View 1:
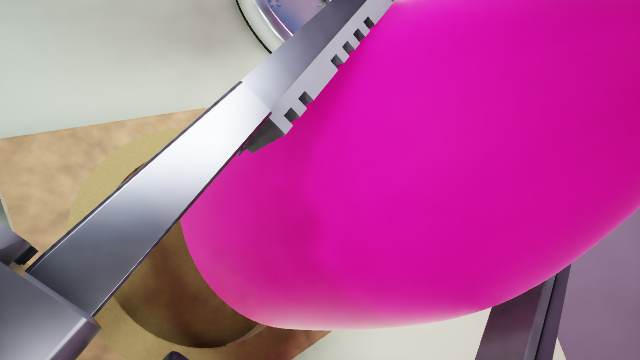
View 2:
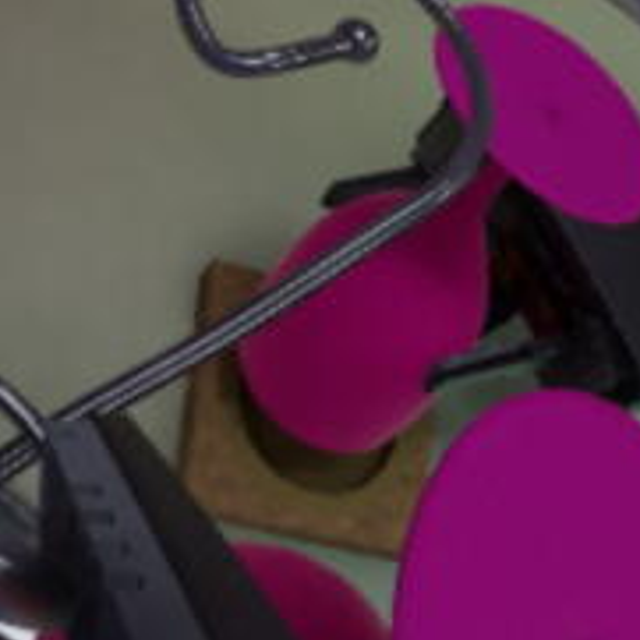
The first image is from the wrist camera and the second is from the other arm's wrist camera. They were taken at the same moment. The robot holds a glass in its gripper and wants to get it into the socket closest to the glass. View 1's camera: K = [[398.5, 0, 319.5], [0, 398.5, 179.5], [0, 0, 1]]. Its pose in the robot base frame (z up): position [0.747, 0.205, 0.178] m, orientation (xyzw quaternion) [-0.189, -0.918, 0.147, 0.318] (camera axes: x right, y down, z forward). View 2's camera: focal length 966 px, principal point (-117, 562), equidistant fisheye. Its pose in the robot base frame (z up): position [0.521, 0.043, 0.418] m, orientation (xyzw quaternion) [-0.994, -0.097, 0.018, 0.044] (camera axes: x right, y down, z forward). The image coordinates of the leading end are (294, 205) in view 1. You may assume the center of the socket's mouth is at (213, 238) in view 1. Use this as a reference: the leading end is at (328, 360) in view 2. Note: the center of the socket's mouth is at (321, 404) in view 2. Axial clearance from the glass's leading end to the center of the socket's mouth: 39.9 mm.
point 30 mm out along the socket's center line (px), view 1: (241, 214)
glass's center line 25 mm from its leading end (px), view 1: (340, 188)
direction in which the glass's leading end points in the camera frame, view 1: [-0.59, 0.25, 0.76]
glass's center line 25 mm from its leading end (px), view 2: (354, 333)
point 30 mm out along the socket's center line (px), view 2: (349, 386)
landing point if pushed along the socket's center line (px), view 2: (293, 385)
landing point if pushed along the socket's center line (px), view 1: (249, 237)
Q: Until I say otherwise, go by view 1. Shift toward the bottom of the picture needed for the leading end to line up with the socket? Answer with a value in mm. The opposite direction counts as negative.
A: 3.4
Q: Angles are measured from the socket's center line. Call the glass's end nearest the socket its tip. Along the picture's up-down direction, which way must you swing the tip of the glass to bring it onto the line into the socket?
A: Downward
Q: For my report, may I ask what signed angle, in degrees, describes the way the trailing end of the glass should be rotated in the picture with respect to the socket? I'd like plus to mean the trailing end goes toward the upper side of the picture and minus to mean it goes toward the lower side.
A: +7°
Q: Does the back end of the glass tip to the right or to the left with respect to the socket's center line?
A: right
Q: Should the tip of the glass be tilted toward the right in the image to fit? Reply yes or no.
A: yes
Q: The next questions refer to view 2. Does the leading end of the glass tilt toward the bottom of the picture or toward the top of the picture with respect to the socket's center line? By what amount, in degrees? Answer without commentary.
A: down, 9°
